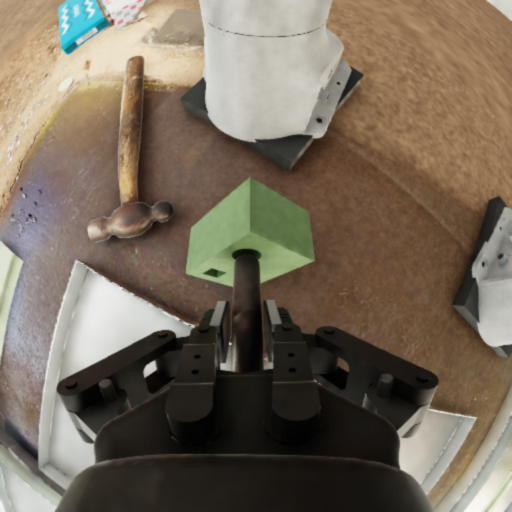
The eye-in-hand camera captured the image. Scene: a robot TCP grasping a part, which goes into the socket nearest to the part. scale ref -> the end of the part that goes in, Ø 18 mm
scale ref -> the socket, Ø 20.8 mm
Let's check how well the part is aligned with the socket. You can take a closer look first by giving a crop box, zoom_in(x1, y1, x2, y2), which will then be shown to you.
zoom_in(170, 220, 320, 370)
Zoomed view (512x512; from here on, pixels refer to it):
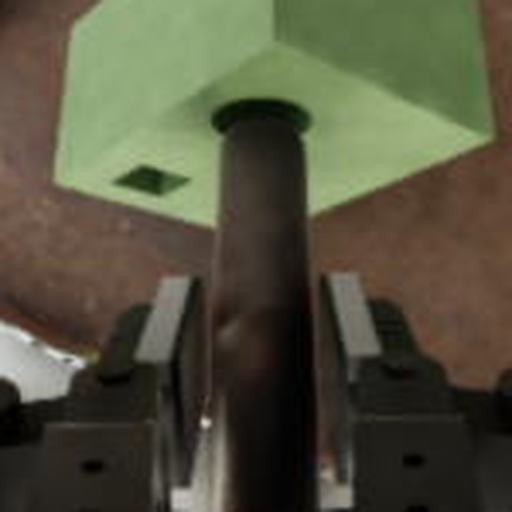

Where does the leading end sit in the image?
x=262, y=139

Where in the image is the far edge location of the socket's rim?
x=261, y=143

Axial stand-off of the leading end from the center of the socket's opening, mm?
2 mm

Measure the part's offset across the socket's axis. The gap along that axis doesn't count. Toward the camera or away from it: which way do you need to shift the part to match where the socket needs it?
Toward

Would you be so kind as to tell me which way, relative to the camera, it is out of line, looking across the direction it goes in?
Away from the camera

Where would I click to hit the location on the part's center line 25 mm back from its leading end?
x=262, y=243

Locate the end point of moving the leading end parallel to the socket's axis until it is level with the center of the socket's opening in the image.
x=262, y=129

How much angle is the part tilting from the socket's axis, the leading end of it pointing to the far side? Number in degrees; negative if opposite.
12

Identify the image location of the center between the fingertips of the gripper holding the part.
x=262, y=341

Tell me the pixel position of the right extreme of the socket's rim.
x=312, y=121

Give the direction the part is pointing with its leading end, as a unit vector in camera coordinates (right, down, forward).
[-0.02, -0.79, 0.62]

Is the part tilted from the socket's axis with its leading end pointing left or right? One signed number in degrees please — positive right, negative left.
0

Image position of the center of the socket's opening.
x=261, y=121

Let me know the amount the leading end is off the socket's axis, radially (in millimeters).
3
